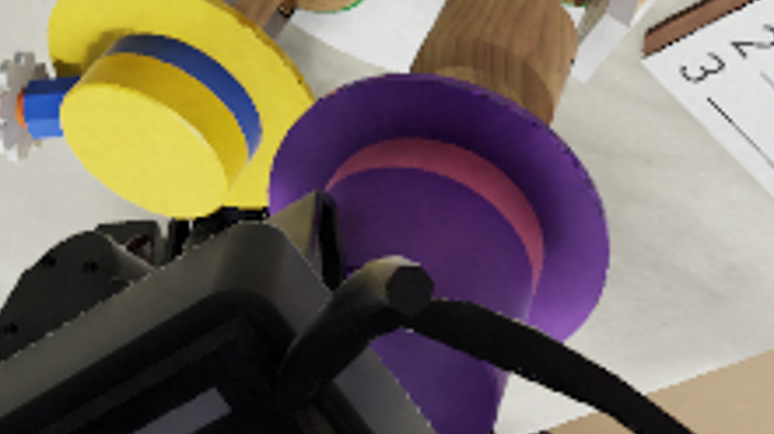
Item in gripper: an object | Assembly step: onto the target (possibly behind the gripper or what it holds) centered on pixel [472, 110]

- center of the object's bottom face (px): x=434, y=227
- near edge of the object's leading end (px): x=497, y=92
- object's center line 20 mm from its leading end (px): x=407, y=285
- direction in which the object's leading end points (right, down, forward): [0.27, -0.46, 0.85]
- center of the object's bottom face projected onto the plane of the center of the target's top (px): x=488, y=107
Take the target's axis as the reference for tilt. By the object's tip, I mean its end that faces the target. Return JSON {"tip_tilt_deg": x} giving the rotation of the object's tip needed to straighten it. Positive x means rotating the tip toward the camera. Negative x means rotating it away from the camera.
{"tip_tilt_deg": 14}
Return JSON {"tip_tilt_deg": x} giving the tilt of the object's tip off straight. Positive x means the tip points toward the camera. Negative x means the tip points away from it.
{"tip_tilt_deg": -14}
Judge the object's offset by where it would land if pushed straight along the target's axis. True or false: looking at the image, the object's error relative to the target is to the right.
True
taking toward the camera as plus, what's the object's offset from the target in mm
+3.5 mm
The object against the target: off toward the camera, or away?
toward the camera
